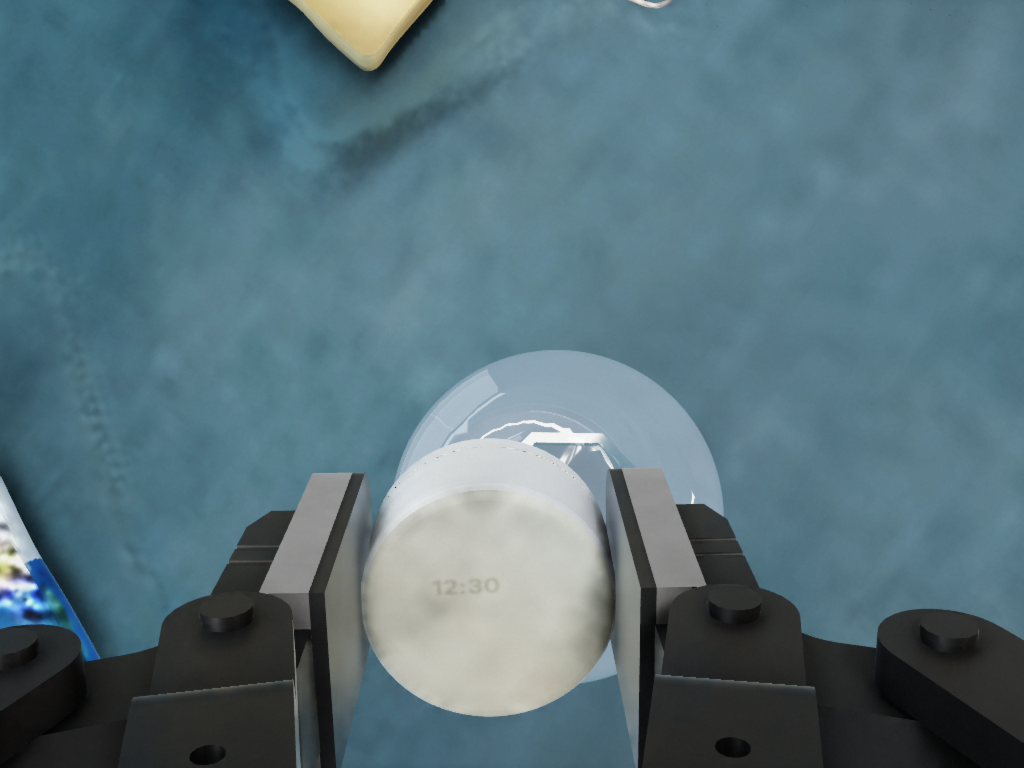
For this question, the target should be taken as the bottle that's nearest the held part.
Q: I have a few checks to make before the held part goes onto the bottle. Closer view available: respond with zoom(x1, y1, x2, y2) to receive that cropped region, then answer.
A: zoom(160, 208, 720, 768)
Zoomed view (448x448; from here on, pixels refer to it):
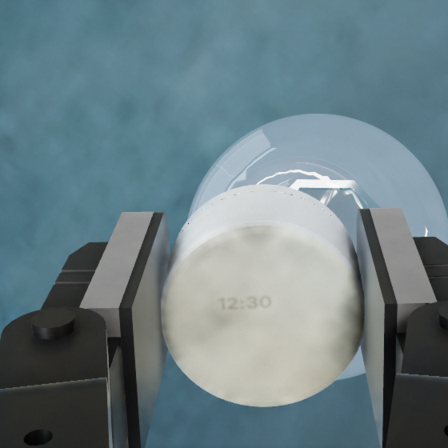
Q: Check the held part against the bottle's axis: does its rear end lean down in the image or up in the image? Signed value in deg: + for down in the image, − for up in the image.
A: 22
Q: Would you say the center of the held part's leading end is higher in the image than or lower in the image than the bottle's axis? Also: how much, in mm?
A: lower, 3.5 mm
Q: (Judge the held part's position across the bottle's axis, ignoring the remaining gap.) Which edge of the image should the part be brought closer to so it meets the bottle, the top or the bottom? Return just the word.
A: top
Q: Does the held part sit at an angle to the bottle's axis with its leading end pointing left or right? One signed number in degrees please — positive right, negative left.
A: 0
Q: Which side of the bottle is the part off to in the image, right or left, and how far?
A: Left, 10.7 mm
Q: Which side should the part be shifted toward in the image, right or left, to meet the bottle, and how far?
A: Right, 10.7 mm
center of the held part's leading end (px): (264, 271)
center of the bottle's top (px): (325, 248)
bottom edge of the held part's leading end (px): (264, 354)
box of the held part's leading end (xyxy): [170, 183, 357, 354]
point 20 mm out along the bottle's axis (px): (331, 252)
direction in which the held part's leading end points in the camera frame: [0.00, -0.30, 0.95]
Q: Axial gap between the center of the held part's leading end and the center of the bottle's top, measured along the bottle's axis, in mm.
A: Can't tell exactly when looking along the axis: roughly 2 to 21 mm. A side view would help.
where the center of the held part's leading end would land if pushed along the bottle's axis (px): (264, 268)
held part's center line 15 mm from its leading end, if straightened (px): (262, 276)
